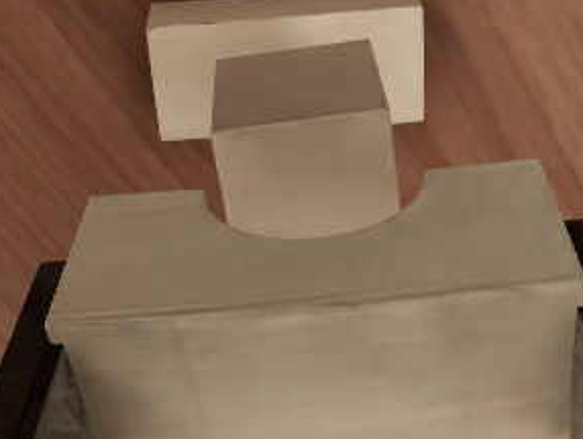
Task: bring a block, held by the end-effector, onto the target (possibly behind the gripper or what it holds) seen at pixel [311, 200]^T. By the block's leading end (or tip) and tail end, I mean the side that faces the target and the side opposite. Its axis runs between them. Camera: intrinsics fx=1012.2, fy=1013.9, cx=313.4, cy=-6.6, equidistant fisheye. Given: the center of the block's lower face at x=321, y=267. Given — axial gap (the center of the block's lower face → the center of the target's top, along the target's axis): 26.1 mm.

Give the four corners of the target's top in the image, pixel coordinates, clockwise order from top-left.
x=207, y=132, x=391, y=106, x=407, y=261, x=237, y=284

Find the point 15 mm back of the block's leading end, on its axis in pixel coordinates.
x=323, y=333

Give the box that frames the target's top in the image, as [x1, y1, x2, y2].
[207, 106, 407, 284]

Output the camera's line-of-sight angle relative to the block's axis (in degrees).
35

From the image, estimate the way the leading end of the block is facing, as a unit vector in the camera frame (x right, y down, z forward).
[0.00, -0.33, 0.94]

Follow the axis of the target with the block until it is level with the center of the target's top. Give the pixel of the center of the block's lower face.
x=311, y=173

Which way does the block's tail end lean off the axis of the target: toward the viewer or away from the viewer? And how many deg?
1° toward

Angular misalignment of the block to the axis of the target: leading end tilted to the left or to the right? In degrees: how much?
3° right

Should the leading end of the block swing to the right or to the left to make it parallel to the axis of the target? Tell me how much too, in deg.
3° left

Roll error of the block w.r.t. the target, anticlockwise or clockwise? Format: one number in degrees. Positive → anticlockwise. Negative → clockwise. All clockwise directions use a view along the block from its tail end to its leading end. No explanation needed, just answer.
-2

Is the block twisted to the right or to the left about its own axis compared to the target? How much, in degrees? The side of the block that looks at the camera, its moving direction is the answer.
2° right

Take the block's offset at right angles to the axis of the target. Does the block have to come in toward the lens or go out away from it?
out
